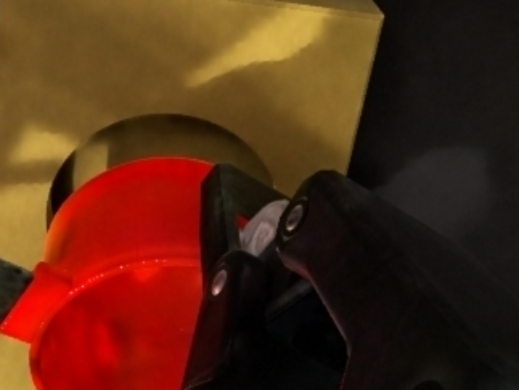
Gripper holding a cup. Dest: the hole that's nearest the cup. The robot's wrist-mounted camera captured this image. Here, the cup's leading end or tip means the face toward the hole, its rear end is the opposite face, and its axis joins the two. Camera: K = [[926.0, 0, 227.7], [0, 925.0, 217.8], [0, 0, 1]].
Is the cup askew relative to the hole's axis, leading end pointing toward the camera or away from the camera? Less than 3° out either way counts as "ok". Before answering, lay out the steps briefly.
Leading end at (165, 247)
30 mm back along its center line: (171, 349)
If it were straight, that would be at (169, 328)
The difference has a component of 21.9 px away from the camera
At about 4.3 px/mm, that's 21.9 / 4.3 = 5.1 mm
Its rear end leans asin(5.1 / 30) = 10° that way, so its leading end points toward the camera
So: Toward
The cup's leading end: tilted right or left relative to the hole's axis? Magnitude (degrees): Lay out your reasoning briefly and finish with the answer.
Leading end at (165, 247)
30 mm back along its center line: (171, 349)
If it were straight, that would be at (169, 328)
The difference has a component of 1.1 px right
At about 5.3 px/mm, that's 1.1 / 5.3 = 0.2 mm
Its rear end leans asin(0.2 / 30) = 0° that way
So: 0°
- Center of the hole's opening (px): (164, 221)
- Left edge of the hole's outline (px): (46, 226)
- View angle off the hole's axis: 29°
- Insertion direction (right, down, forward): [-0.08, -0.48, 0.87]
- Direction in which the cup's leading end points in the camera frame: [-0.09, -0.62, 0.78]
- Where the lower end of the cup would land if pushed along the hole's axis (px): (164, 222)
